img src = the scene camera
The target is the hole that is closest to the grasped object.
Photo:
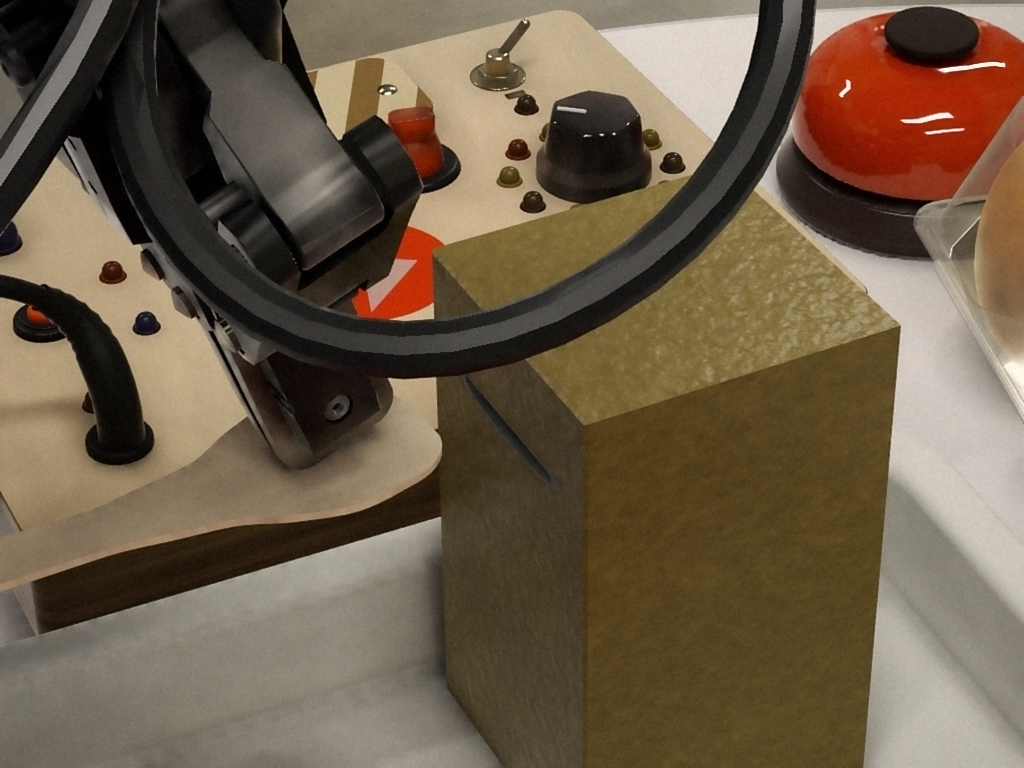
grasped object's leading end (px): (424, 422)
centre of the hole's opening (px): (507, 432)
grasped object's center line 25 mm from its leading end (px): (290, 466)
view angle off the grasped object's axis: 67°
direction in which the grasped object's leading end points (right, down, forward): [0.86, -0.27, 0.42]
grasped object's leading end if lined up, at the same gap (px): (421, 459)
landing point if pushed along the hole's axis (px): (512, 395)
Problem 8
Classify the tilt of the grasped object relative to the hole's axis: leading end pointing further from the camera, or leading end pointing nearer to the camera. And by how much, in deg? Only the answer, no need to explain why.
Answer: 4° further
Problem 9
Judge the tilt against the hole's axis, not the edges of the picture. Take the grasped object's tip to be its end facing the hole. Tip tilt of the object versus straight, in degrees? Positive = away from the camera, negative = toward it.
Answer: +4°
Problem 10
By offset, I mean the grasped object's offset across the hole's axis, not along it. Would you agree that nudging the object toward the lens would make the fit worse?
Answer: Yes
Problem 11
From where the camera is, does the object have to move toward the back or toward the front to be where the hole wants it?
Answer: back
